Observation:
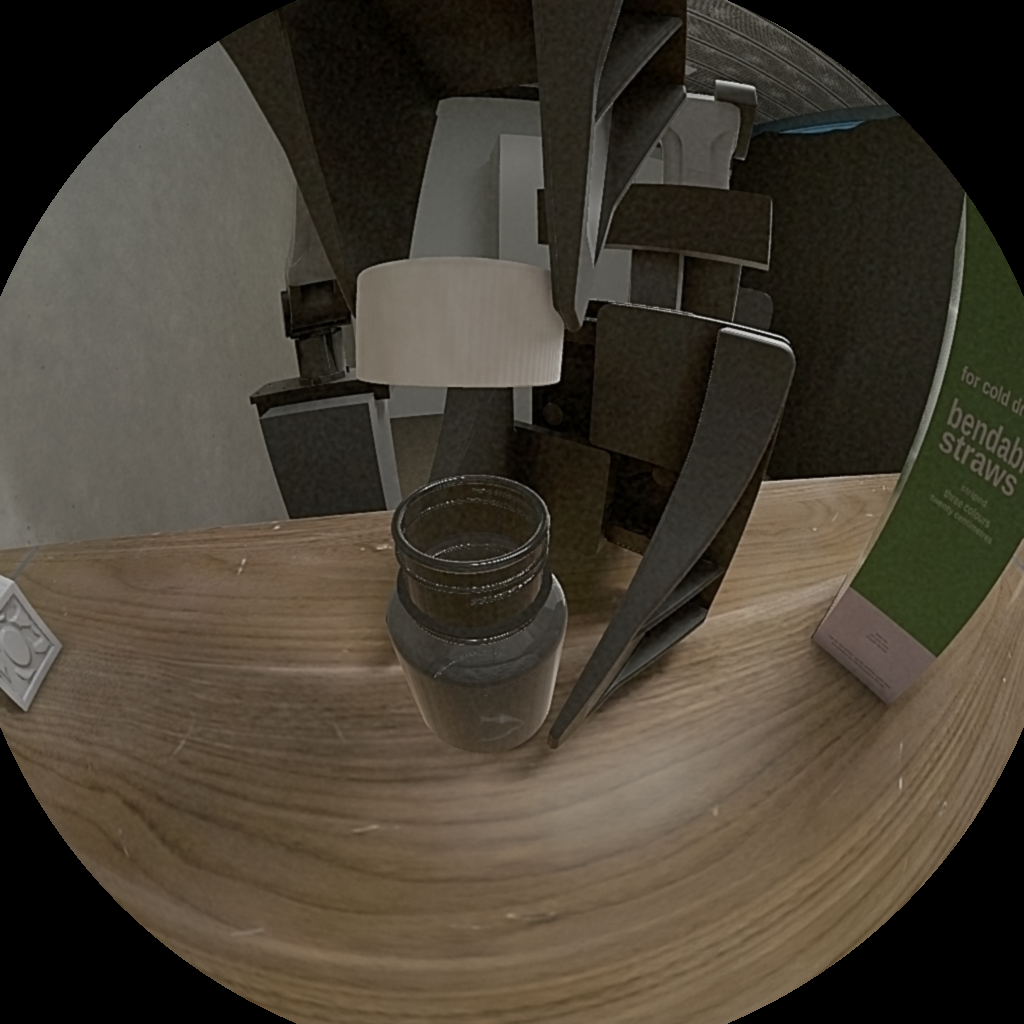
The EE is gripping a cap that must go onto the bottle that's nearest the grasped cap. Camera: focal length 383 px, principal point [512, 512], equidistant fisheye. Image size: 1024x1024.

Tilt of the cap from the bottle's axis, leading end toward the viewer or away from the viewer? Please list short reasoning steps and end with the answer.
If it were straight, the cap would be seen about 76° from end-on
It's seen about 84° from end-on
Its top leans 84 - 76 = 8° away from the viewer, so its leading end points toward the viewer
So: Toward

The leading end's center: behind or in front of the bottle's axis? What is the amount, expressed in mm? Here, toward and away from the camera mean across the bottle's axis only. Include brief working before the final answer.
Leading end at [458, 373], bottle at [469, 512]
Gap along the axis ≈ 27.7 mm
Pushed straight on, it lands at [464, 499]
Its miss has a component of 13.5 px away from the viewer
Scale that way ≈ 2.62 px/mm
Offset = 13.5 / 2.62 = 5.2 mm
So: Behind, 5.2 mm

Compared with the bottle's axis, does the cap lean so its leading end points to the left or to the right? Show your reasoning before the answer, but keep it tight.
Leading end at [458, 373]
10 mm back along its center line: [460, 320]
If it were straight, that would be at [456, 320]
The difference has a component of 4.1 px to the right
At about 5.61 px/mm, that's 4.1 / 5.61 = 0.7 mm
Its top leans asin(0.7 / 10) = 4° that way, so its leading end points to the left
So: Left
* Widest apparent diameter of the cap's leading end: 203 px
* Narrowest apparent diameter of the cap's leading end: 22 px
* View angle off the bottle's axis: 55°
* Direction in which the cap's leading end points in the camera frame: [-0.07, 0.89, 0.44]
